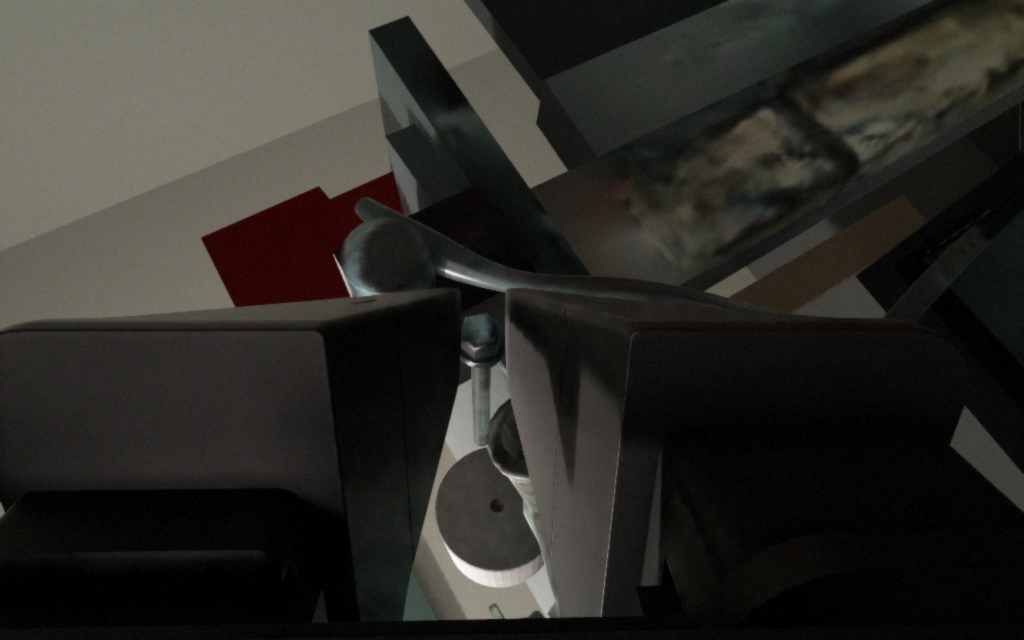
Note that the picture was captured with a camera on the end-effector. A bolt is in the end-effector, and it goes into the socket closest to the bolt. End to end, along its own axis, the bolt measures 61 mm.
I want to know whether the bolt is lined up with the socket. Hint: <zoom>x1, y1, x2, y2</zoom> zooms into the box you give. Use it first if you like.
<zoom>380, 370, 570, 560</zoom>
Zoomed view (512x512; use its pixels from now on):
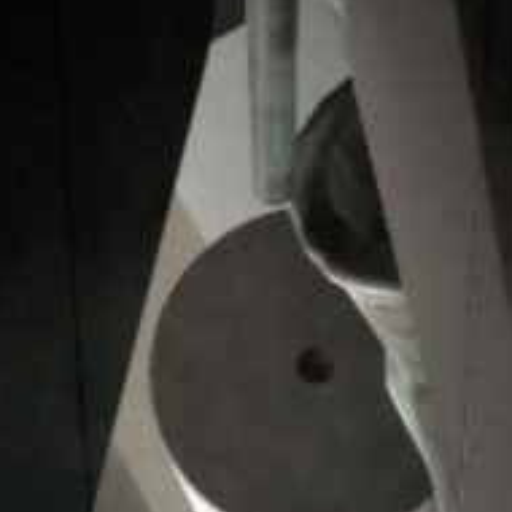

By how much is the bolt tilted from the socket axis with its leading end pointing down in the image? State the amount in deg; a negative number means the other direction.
0

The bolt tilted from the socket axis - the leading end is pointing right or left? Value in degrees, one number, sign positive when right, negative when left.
-3

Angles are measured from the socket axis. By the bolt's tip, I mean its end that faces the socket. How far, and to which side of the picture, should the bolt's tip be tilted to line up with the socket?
3° to the right

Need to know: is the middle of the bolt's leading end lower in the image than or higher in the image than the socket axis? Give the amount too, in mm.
0 mm
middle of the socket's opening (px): (315, 365)
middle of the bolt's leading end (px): (274, 187)
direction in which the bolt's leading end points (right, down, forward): [-0.04, 0.52, 0.86]
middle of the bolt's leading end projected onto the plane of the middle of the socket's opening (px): (303, 367)
